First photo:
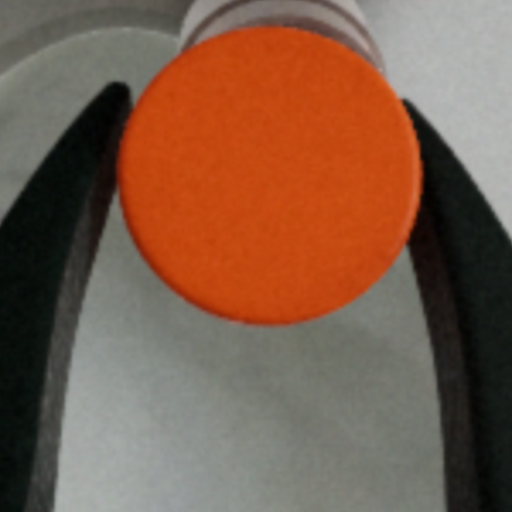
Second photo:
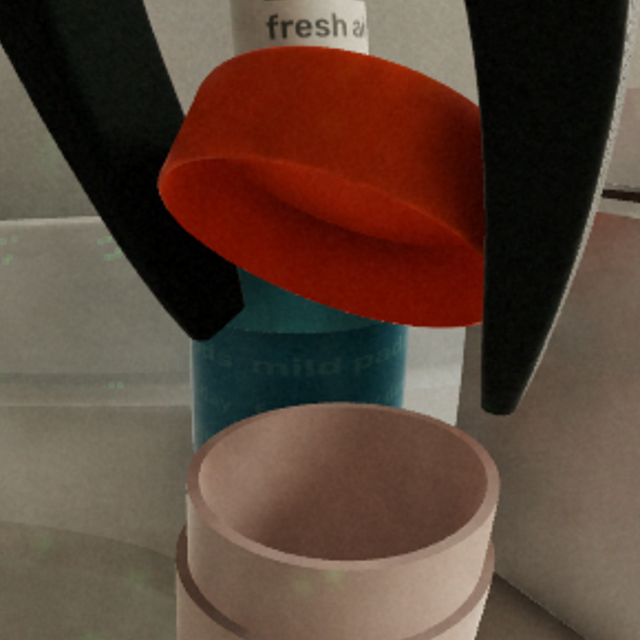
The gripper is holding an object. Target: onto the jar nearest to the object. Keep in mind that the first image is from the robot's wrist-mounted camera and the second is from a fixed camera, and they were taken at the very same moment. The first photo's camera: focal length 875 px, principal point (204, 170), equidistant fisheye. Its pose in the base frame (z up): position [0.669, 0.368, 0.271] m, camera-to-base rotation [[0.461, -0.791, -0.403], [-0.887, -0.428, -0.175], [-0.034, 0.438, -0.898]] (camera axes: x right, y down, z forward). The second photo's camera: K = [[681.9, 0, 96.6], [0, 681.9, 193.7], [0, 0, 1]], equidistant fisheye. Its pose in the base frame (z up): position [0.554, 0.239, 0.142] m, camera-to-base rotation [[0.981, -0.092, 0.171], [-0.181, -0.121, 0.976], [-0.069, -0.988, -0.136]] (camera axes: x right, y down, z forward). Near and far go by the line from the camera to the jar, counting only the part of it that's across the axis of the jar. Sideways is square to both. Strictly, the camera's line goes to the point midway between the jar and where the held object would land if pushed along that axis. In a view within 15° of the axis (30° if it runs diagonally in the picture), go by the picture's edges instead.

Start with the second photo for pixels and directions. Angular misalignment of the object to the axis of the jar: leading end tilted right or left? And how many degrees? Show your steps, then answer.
Leading end at (327, 255)
10 mm back along its center line: (347, 196)
If it were straight, that would be at (326, 188)
The difference has a component of 21.1 px right
At about 6.65 px/mm, that's 21.1 / 6.65 = 3.2 mm
Its tail end leans asin(3.2 / 10) = 19° that way, so its leading end points left
=> 19° left

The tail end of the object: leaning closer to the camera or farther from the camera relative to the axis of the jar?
farther

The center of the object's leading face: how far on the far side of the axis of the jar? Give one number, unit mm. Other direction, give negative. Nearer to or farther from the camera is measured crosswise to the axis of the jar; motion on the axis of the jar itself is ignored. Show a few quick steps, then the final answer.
The second photo: leading end at (327, 255), jar at (344, 470)
The first photo: leading end at (267, 187), jar at (282, 119)
Let g be the gap along the axis, d the offset away from the second photo's camera, and s the offset to the right in the second photo
s ≈ -4.0 mm
In the second photo it looks 30.8 mm out along the axis: 0.85 g + 0.52 d + 0.01 s = 30.8
In the first photo it looks 12.8 mm out along the axis: 0.39 g - 0.85 d - 0.37 s = 12.8
Solving: g = 34.7 mm, d = 2.6 mm
=> 2.6

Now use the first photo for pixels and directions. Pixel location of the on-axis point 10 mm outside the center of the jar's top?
(284, 136)

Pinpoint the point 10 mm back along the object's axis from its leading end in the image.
(268, 177)

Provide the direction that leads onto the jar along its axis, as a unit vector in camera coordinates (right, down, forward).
[0.03, -0.44, 0.90]

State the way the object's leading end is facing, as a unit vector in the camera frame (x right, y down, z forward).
[0.04, 0.21, 0.98]

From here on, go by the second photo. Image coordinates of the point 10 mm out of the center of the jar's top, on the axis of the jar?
(348, 415)

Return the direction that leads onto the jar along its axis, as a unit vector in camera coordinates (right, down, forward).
[0.07, 0.99, 0.14]

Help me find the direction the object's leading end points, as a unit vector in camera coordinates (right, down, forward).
[-0.43, 0.86, -0.27]

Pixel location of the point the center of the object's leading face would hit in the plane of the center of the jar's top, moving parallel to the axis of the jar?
(320, 462)

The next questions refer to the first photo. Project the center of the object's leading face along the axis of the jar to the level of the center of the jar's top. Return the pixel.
(262, 119)
